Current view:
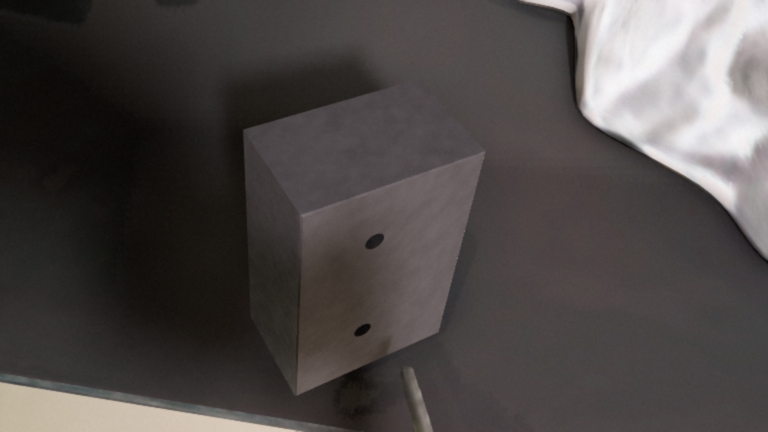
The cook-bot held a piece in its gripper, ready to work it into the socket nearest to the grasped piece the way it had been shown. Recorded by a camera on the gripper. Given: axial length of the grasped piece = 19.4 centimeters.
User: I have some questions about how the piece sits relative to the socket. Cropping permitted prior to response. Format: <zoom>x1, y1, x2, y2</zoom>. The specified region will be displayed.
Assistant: <zoom>310, 272, 470, 432</zoom>
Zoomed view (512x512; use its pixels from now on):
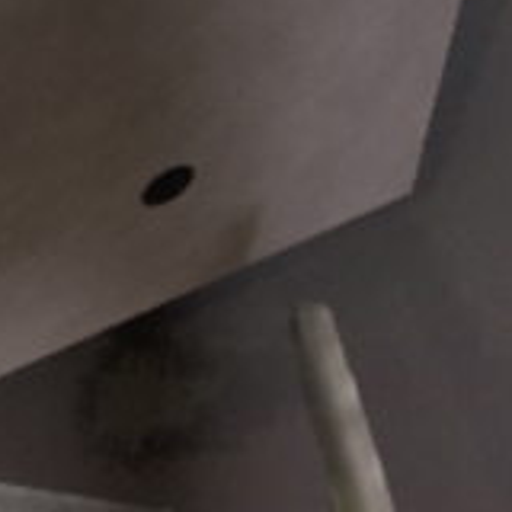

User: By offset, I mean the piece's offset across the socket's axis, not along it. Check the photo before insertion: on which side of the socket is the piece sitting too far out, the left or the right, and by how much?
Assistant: The right, 4.1 mm

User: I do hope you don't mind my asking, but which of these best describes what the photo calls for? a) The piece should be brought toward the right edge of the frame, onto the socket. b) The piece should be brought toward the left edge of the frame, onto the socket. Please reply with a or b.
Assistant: b

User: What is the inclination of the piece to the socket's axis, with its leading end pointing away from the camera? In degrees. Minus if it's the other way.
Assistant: 24.0

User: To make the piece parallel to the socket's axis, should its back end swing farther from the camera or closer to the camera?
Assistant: Farther

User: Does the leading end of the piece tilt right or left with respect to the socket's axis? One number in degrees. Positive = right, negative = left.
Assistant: 11.8

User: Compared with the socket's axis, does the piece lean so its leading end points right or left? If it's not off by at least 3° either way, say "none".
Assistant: Right

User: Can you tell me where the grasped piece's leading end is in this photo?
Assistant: (305, 313)

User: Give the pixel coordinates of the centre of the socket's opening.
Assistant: (168, 186)

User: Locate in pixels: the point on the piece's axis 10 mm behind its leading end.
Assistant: (329, 390)

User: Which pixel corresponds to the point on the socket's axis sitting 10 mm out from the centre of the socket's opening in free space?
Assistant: (221, 267)

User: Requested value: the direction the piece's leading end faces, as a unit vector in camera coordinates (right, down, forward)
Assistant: [-0.18, -0.51, 0.84]

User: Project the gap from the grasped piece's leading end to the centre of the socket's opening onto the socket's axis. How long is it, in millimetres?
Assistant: 18.2 mm

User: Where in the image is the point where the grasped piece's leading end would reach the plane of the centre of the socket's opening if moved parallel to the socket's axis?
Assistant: (205, 164)

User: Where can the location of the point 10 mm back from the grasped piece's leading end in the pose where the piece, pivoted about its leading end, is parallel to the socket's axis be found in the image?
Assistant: (364, 400)
